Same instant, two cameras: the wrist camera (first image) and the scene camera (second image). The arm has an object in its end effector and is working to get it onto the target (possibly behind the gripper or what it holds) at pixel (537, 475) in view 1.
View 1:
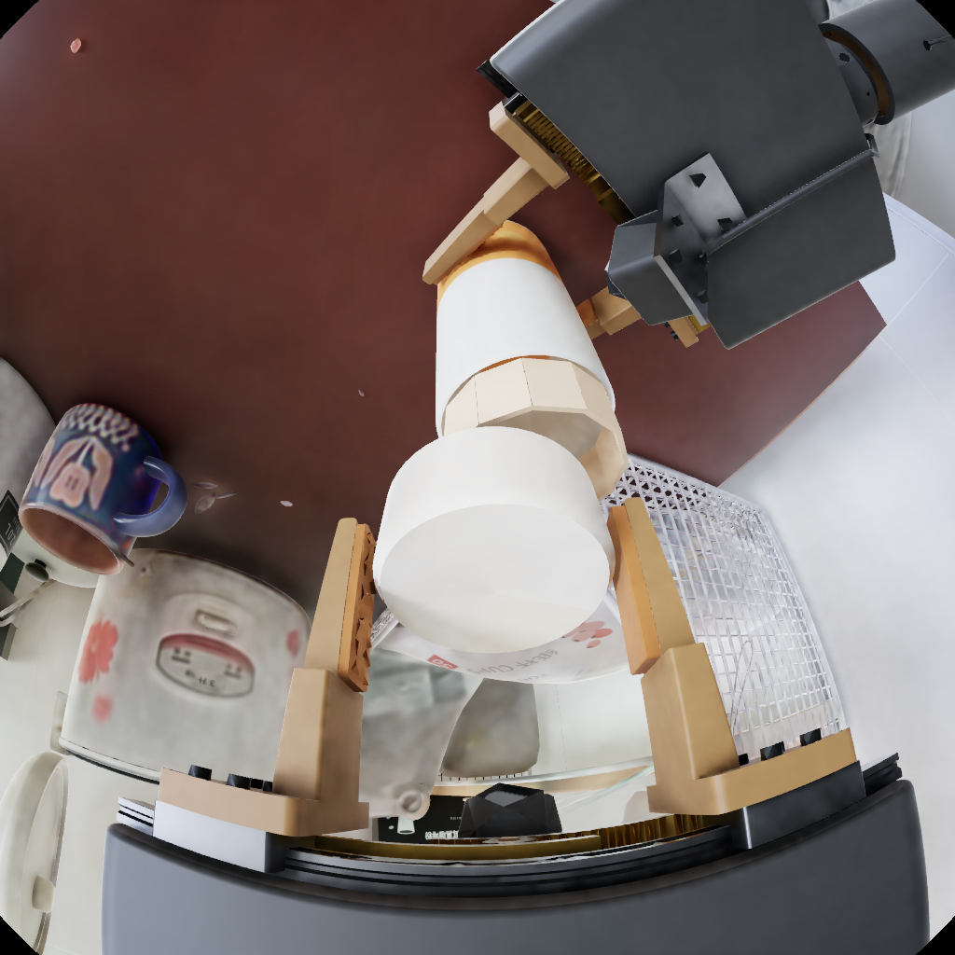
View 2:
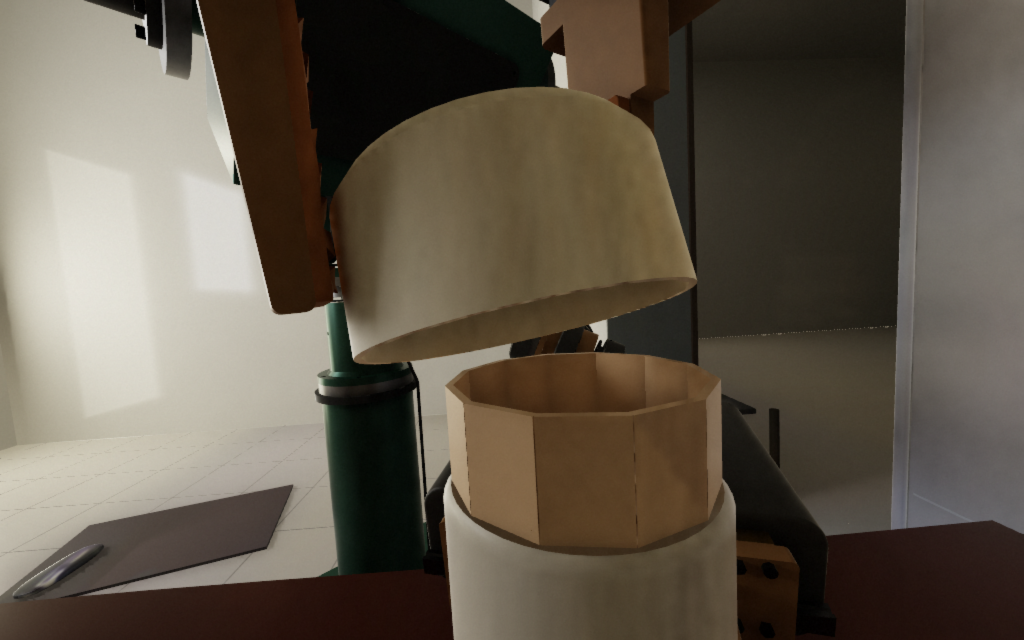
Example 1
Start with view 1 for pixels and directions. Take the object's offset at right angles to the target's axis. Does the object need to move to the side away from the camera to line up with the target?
No
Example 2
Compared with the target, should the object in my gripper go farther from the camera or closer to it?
It should go closer to the camera.
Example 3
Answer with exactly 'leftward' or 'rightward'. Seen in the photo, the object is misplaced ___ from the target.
leftward
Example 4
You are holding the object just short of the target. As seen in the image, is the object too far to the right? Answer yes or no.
No
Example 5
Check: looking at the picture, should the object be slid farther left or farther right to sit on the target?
Farther right
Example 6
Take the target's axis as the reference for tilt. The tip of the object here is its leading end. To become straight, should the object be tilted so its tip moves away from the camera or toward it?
It should be tilted so its tip moves toward the camera.
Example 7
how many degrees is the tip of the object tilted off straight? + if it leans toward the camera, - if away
-15°
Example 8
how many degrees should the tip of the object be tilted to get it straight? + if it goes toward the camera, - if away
+15°
